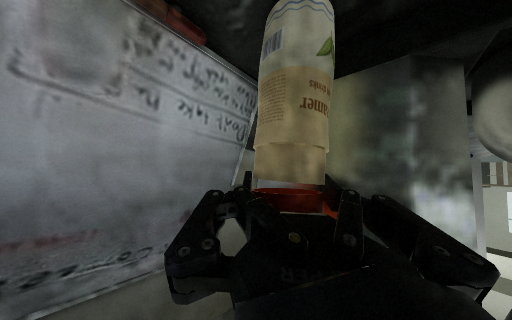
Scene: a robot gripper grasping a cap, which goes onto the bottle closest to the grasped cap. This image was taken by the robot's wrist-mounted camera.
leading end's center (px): (285, 190)
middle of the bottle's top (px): (286, 180)
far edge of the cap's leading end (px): (285, 188)
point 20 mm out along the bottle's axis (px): (285, 201)
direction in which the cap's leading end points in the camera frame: [0.02, -0.99, 0.11]

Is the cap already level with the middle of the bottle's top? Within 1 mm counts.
no
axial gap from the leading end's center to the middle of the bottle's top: 10.6 mm
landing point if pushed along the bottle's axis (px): (286, 180)

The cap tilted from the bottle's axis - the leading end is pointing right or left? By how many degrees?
4° left
